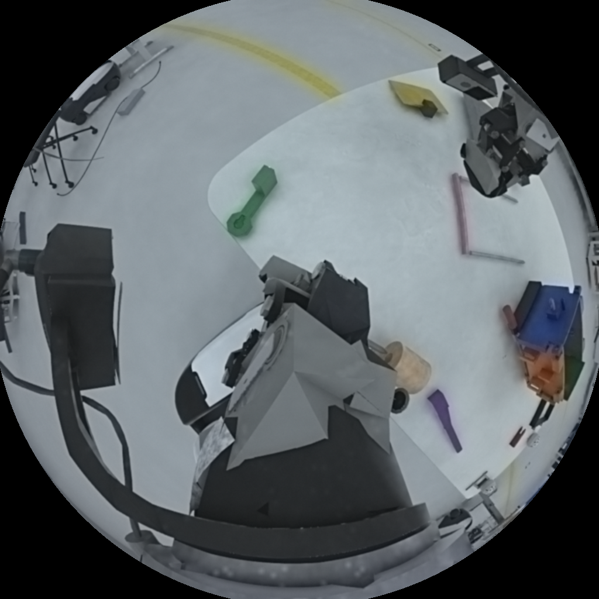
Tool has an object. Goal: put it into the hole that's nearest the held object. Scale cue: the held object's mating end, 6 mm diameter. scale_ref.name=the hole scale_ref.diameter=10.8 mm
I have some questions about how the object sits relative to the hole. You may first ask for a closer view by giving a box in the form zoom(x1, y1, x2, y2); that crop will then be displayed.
zoom(320, 300, 420, 400)
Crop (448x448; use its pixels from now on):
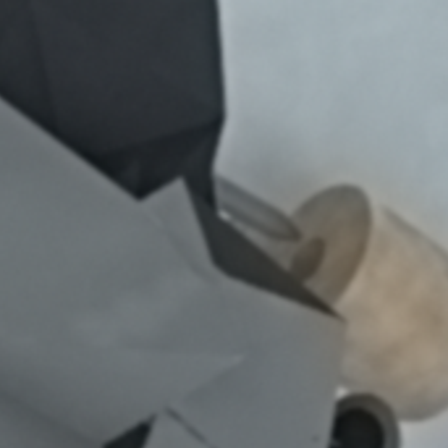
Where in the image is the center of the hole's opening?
(306, 261)
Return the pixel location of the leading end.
(299, 238)
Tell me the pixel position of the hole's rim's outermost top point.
(322, 238)
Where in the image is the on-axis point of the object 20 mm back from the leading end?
(227, 197)
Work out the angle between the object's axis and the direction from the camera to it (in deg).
53 degrees
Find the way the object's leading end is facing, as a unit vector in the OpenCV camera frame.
[0.85, 0.50, 0.16]
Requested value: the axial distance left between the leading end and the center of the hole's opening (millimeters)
3 mm
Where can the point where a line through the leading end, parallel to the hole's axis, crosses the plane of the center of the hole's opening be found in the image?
(310, 246)
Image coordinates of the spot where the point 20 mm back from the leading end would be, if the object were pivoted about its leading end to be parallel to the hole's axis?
(226, 189)
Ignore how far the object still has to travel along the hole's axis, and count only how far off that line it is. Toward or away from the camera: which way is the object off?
Away from the camera
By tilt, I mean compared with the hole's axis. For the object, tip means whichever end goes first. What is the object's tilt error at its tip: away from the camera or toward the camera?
The tip is off by 7° away from the camera.
